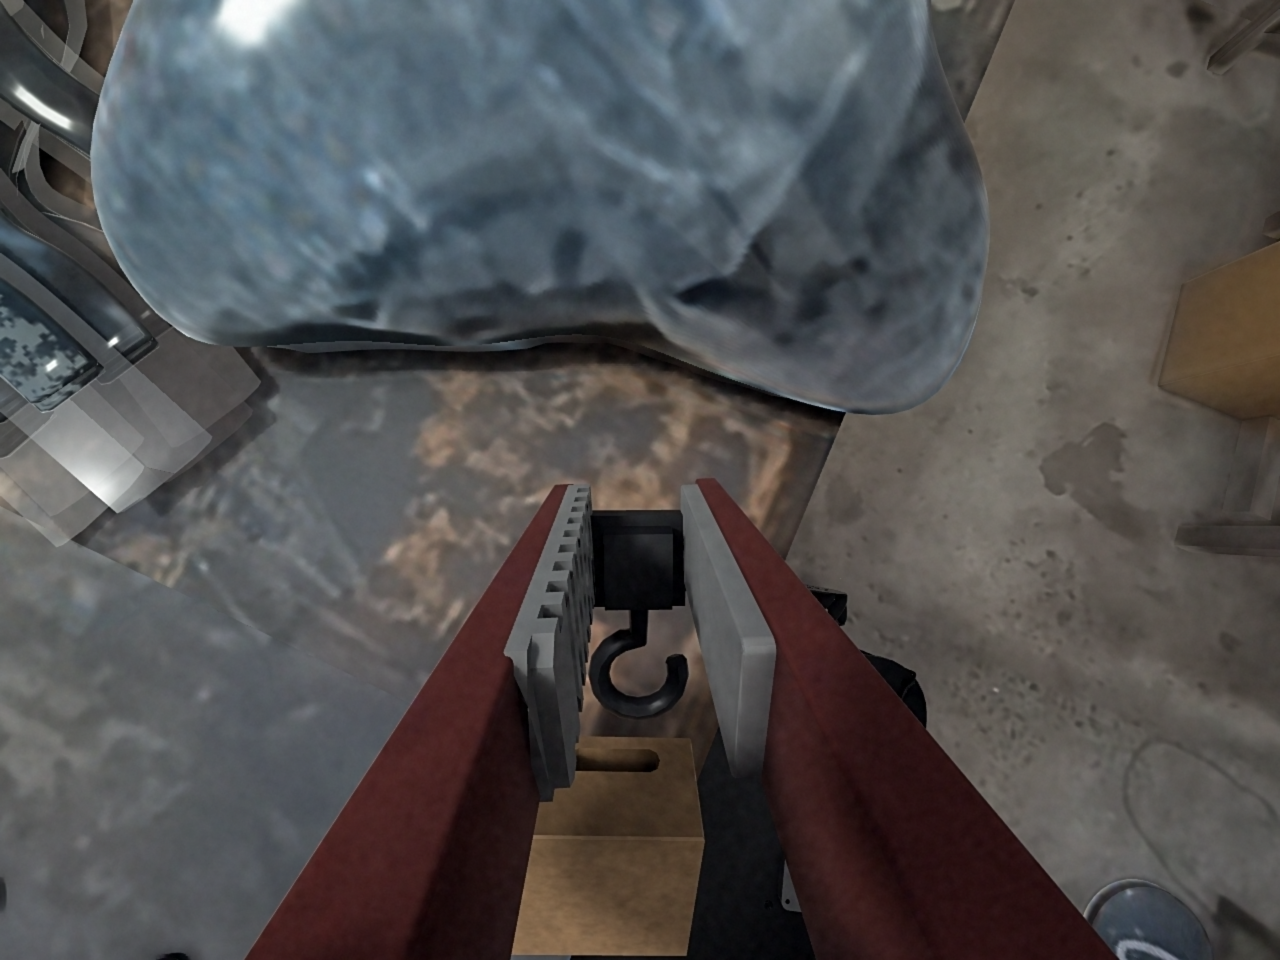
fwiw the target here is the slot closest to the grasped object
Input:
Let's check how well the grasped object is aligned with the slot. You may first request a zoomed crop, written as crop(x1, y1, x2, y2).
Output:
crop(400, 480, 830, 910)
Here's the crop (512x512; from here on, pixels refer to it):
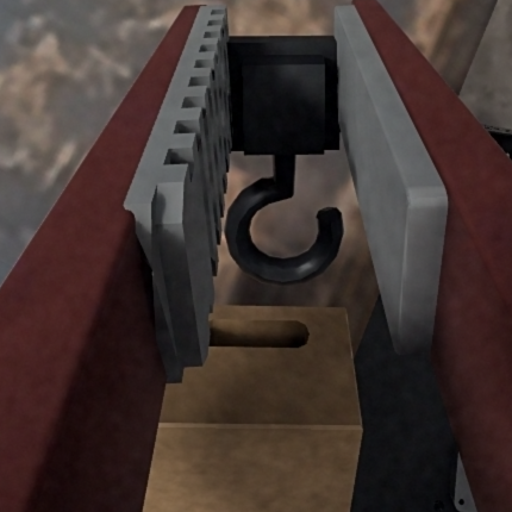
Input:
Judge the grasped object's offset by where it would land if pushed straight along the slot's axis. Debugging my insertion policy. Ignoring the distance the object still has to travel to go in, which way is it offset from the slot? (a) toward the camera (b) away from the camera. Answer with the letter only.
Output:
a
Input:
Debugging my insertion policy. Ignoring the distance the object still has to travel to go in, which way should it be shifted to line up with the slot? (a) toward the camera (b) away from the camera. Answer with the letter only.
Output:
b
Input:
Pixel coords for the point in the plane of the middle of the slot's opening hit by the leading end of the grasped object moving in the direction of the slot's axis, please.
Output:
[280, 350]
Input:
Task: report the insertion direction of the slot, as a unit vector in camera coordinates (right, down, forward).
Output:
[-0.04, 0.94, 0.34]
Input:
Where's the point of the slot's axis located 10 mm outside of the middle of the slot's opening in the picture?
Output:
[255, 296]
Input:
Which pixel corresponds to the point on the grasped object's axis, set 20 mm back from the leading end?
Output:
[283, 176]
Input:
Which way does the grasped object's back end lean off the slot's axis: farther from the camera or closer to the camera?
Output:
Farther
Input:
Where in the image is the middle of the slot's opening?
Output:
[254, 333]
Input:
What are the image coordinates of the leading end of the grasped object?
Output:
[284, 283]
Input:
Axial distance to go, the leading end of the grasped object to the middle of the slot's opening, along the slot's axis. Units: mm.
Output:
17 mm
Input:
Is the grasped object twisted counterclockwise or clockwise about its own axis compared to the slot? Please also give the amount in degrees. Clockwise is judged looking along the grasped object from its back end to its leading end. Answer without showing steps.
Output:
0°
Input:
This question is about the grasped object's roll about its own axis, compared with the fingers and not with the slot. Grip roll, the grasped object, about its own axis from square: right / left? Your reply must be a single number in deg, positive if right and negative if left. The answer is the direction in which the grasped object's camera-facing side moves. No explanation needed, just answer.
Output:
-1
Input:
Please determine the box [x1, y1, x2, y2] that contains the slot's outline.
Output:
[199, 319, 309, 347]
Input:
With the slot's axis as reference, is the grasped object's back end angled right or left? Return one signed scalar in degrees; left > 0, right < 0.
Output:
2
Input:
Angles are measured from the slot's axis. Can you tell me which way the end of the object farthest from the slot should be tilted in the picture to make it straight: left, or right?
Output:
Right
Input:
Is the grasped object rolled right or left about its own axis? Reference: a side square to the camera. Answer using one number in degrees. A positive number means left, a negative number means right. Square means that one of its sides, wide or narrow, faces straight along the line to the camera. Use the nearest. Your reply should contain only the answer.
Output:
-1
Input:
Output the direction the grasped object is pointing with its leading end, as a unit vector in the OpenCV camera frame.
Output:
[0.00, 0.99, 0.17]
